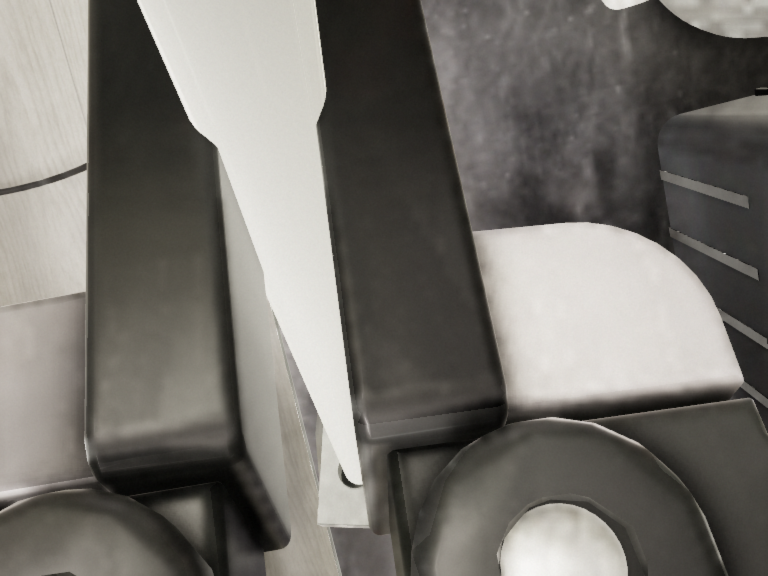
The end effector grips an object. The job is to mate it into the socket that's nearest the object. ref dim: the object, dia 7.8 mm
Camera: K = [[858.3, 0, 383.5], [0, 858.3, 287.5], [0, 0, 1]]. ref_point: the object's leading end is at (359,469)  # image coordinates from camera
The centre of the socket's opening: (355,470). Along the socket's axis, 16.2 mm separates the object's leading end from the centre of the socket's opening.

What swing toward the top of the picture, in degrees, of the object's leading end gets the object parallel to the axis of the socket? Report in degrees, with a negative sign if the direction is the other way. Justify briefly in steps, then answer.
Leading end at (359,469)
50 mm back along its center line: (351,441)
If it were straight, that would be at (347,444)
The difference has a component of 3.5 px toward the top of the picture
At about 4.99 px/mm, that's 3.5 / 4.99 = 0.7 mm
Its tail end leans asin(0.7 / 50) = 1° that way, so its leading end points toward the bottom of the picture
Final answer: +1

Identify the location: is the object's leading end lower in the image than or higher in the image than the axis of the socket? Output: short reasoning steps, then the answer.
Leading end at (359,469), socket at (355,470)
Gap along the axis ≈ 16.2 mm
Pushed straight in, it lands at (362,474)
Its miss has a component of 4.4 px toward the bottom of the picture
Scale that way ≈ 3.69 px/mm
Offset = 4.4 / 3.69 = 1.2 mm
Final answer: lower

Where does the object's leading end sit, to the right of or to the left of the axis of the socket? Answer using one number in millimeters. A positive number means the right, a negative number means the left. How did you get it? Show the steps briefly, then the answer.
Leading end at (359,469), socket at (355,470)
Gap along the axis ≈ 16.2 mm
Pushed straight in, it lands at (362,474)
Its miss has a component of 7.1 px to the right
Scale that way ≈ 3.62 px/mm
Offset = 7.1 / 3.62 = 2.0 mm
Final answer: +2.0

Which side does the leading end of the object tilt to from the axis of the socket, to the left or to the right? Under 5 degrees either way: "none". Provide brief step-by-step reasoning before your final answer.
Leading end at (359,469)
50 mm back along its center line: (351,441)
If it were straight, that would be at (347,444)
The difference has a component of 4.4 px to the right
At about 4.94 px/mm, that's 4.4 / 4.94 = 0.9 mm
Its tail end leans asin(0.9 / 50) = 1° that way, so its leading end points to the left
Final answer: none

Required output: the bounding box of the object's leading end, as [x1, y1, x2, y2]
[344, 453, 374, 484]

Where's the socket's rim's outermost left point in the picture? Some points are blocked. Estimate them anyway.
(337,470)

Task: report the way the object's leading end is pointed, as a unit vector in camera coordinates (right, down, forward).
[0.00, 0.31, 0.95]

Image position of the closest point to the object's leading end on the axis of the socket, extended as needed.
(351,464)

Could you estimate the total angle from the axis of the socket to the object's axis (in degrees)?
1 degree
